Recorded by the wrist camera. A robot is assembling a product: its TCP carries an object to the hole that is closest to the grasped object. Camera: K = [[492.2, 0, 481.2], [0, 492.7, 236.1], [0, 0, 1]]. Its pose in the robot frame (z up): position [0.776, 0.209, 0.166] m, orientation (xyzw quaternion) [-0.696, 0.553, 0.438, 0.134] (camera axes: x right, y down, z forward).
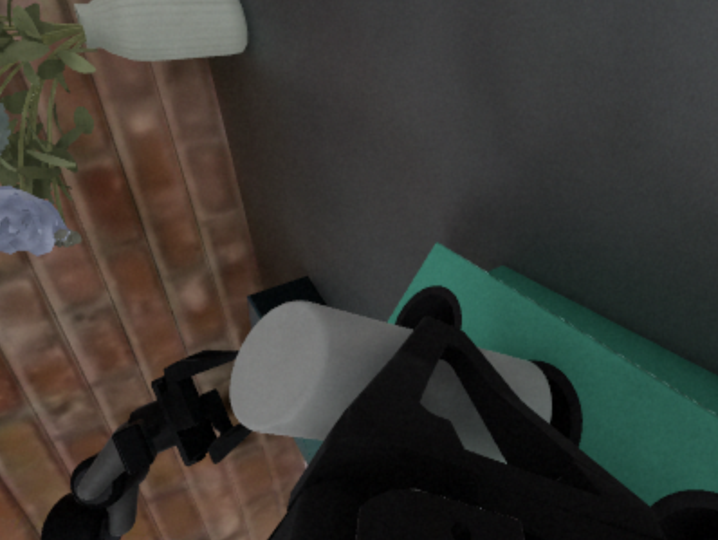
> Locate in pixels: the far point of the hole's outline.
(488, 410)
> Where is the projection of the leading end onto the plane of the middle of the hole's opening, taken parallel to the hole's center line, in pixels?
(526, 413)
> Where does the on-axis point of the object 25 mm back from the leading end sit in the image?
(460, 398)
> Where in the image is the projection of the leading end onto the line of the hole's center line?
(518, 419)
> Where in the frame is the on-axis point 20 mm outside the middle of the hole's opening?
(492, 412)
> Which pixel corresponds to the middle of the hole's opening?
(526, 422)
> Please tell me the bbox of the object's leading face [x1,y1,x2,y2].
[489, 361, 553, 464]
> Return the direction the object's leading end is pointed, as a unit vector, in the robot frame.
[-0.52, -0.30, -0.80]
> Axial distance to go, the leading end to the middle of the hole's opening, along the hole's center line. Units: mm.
5.0 mm
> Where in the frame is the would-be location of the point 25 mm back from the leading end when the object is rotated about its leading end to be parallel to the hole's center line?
(475, 397)
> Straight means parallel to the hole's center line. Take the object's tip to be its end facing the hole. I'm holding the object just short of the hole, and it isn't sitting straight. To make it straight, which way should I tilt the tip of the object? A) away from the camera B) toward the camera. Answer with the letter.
A
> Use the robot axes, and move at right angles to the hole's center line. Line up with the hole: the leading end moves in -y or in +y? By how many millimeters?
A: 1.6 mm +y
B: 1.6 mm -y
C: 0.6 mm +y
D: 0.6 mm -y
B
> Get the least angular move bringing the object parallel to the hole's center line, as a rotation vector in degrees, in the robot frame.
[9, 9, -9]
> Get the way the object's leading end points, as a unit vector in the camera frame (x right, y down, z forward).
[0.80, 0.33, 0.51]
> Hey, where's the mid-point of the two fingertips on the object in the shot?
(415, 366)
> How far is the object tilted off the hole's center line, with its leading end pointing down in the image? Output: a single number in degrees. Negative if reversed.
-4
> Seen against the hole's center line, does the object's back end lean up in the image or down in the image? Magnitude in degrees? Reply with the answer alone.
4 degrees down
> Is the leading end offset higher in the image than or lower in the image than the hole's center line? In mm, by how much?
3.0 mm higher
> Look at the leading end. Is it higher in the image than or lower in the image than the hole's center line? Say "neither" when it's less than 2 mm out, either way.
higher
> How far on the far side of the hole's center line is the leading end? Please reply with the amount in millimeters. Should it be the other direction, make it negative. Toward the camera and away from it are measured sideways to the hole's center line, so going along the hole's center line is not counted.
0.6
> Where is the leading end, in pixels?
(519, 410)
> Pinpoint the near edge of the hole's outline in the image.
(569, 435)
